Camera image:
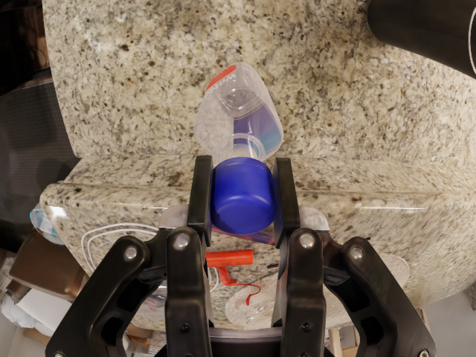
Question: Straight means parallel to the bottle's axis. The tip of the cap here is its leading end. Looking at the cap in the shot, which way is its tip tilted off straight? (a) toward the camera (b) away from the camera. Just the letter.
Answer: a

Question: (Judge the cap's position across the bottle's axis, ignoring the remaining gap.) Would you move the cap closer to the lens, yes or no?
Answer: No

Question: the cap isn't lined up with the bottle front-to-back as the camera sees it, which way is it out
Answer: forward, toward the camera
